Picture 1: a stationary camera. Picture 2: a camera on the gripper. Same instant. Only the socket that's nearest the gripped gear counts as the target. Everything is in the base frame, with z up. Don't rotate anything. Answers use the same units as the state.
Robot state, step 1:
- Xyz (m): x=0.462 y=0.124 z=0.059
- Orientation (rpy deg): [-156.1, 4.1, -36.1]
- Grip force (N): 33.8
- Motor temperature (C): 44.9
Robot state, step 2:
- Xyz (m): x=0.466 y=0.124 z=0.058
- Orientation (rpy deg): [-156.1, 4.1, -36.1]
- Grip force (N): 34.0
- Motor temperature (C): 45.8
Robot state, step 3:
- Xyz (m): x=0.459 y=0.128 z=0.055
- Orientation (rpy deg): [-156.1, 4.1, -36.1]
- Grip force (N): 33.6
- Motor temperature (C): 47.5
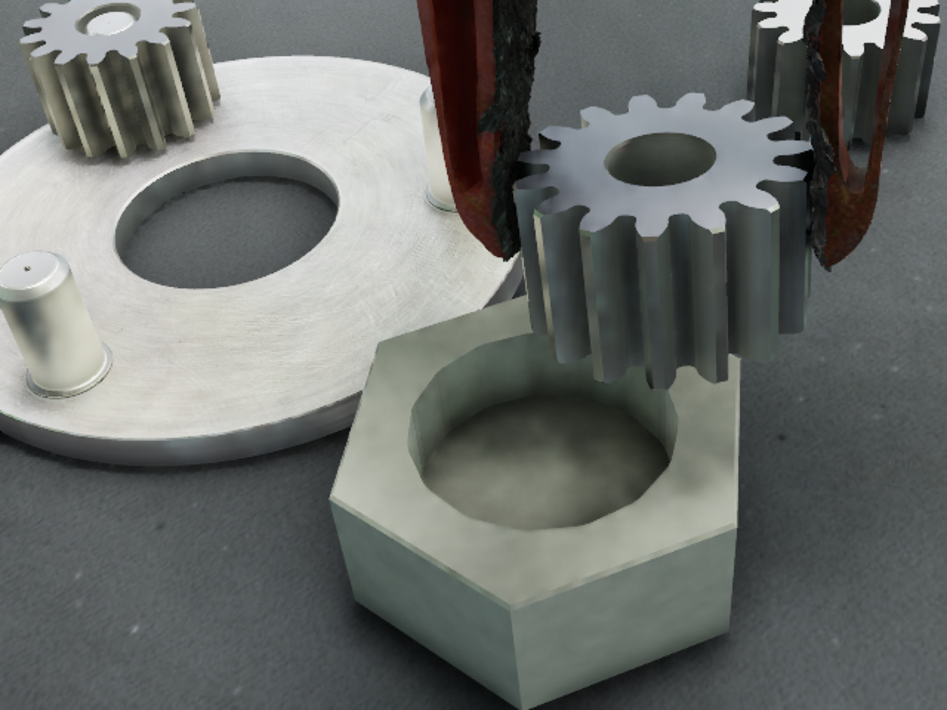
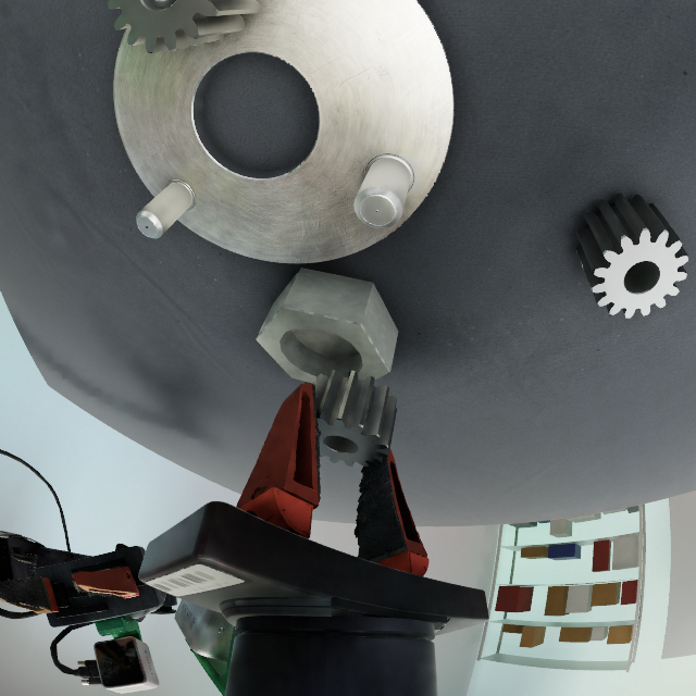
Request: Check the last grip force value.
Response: 33.6 N
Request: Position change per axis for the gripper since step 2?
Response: x=-0.007 y=0.004 z=-0.003
